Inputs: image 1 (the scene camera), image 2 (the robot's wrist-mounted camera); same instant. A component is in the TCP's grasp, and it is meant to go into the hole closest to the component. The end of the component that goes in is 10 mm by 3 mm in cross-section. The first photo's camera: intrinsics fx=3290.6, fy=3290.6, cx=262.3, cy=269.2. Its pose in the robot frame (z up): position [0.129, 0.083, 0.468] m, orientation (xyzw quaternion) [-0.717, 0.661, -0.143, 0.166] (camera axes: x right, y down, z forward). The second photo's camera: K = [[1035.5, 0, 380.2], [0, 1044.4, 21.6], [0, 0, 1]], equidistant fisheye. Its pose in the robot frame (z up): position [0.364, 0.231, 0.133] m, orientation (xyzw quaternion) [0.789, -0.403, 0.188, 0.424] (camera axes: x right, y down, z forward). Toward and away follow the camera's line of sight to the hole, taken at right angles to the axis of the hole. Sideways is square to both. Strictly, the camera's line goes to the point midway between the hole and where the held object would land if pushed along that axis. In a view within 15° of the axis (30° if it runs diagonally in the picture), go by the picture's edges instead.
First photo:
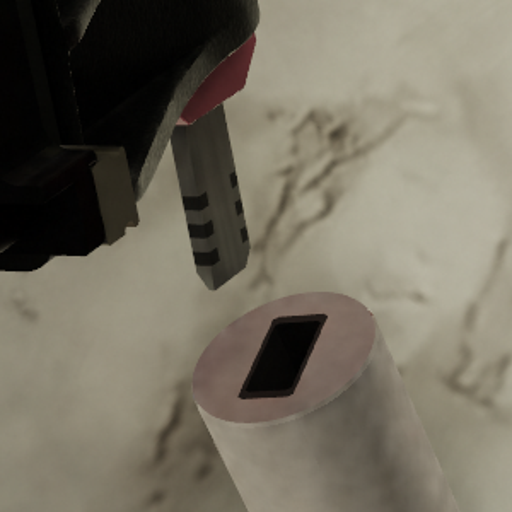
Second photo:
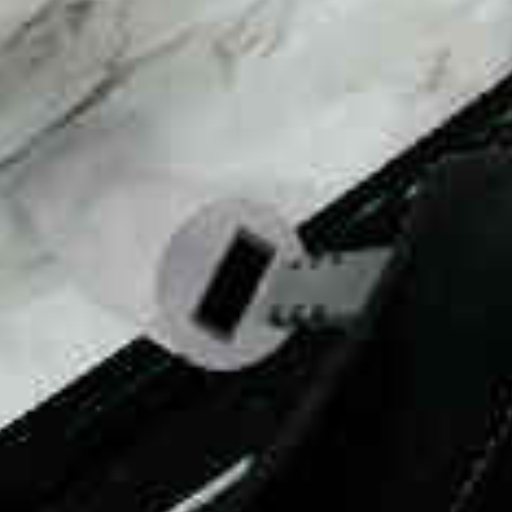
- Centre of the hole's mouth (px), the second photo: (234, 285)
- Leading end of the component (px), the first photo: (227, 279)
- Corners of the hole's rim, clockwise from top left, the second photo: (238, 234), (271, 254), (230, 335), (195, 315)
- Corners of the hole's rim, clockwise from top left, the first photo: (275, 323), (321, 320), (290, 389), (244, 392)
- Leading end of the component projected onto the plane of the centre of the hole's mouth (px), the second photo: (219, 276)
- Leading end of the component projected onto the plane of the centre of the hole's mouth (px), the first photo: (263, 357)
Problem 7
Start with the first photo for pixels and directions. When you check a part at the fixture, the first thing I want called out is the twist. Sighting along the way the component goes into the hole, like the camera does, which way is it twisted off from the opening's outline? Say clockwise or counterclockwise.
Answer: clockwise
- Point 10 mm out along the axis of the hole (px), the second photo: (267, 298)
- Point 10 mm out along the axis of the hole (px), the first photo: (257, 301)
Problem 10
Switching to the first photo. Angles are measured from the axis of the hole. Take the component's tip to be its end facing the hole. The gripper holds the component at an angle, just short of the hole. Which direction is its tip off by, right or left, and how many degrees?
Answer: Left, 13 degrees
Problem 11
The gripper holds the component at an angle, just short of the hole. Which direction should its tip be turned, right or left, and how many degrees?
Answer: Right, 13 degrees
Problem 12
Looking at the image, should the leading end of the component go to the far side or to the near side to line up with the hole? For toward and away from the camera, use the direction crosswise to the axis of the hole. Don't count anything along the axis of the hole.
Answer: Near side
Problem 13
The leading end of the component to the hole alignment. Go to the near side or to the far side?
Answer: Near side
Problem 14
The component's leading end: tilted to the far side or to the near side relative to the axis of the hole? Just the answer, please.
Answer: Near side
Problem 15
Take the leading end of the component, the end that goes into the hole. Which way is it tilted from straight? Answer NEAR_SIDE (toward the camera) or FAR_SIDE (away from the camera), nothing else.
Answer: NEAR_SIDE
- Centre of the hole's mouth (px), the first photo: (283, 356)
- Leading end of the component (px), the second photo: (267, 295)
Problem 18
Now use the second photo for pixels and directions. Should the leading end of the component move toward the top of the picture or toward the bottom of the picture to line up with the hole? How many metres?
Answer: 0.000 m
